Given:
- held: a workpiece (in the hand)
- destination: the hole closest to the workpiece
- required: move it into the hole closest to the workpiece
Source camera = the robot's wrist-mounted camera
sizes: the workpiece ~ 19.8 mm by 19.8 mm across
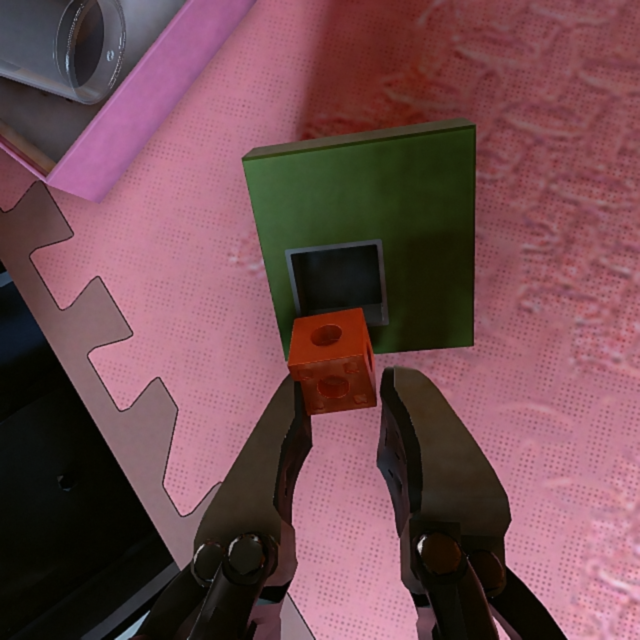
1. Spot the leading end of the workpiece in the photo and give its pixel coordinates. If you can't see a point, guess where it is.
[335, 338]
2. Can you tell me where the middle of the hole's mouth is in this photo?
[338, 288]
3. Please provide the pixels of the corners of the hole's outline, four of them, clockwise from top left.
[290, 253], [376, 244], [384, 321], [304, 328]
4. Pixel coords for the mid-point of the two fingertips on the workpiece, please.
[340, 364]
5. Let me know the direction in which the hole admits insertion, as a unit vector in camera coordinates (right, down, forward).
[0.07, -0.48, 0.87]
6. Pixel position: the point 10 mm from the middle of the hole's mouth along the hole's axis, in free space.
[337, 304]
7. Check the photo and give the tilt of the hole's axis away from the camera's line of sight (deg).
25
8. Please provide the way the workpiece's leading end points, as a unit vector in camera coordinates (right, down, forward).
[0.05, -0.62, 0.78]
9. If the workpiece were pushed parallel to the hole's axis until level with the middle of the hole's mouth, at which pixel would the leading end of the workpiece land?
[336, 332]
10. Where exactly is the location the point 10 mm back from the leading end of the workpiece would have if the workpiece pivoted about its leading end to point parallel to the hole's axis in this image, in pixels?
[333, 357]
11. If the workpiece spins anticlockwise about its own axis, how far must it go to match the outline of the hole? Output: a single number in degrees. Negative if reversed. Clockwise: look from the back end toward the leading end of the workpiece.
-6
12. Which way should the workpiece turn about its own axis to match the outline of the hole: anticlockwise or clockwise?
clockwise
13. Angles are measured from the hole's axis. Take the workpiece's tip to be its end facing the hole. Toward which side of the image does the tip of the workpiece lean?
Left
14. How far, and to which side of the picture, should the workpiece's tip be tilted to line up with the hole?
2° to the right
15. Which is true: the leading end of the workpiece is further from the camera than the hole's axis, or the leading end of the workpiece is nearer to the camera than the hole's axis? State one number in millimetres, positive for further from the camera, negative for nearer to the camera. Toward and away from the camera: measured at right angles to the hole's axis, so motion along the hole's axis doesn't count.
+15
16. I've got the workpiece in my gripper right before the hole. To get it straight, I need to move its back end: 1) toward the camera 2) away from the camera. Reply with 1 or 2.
1
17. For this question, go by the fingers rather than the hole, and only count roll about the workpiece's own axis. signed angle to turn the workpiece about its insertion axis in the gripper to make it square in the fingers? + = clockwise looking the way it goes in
+9°
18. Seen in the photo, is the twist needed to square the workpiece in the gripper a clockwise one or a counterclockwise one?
It's a clockwise twist.
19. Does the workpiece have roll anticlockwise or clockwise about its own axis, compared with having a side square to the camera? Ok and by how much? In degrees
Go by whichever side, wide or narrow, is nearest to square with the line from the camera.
15° anticlockwise
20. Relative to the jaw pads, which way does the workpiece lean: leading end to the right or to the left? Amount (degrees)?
0°
